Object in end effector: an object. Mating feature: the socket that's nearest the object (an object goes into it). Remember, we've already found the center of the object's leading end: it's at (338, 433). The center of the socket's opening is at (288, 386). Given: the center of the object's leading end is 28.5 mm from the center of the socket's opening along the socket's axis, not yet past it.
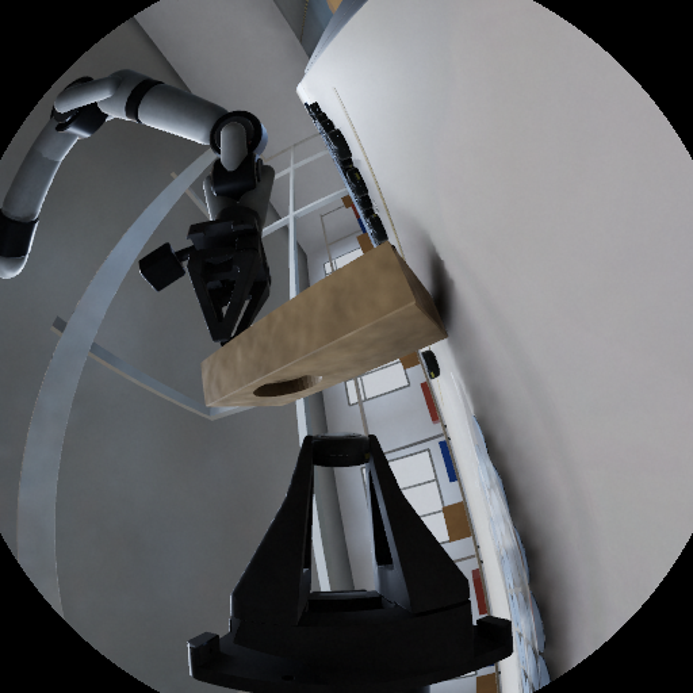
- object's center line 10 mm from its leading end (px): (339, 455)
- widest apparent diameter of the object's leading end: 57 px
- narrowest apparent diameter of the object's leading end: 5 px
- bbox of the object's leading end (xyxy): [310, 431, 367, 436]
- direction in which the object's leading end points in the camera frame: [-0.02, -0.97, 0.22]
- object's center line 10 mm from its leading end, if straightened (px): (344, 454)
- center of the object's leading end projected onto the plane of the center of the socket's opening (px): (323, 375)
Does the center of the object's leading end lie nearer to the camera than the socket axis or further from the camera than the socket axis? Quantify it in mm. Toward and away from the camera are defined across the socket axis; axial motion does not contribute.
Unclear from this view: probably between 11.0 mm nearer and 1.0 mm further. A closer look or another angle would help.
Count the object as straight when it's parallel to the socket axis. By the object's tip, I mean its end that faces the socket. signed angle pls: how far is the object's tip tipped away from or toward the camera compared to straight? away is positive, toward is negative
-8°
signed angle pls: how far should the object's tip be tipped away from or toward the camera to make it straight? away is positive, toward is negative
+8°
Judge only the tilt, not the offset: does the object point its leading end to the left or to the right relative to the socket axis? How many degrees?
14 degrees right
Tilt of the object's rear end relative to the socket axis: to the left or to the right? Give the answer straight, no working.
left
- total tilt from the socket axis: 16 degrees
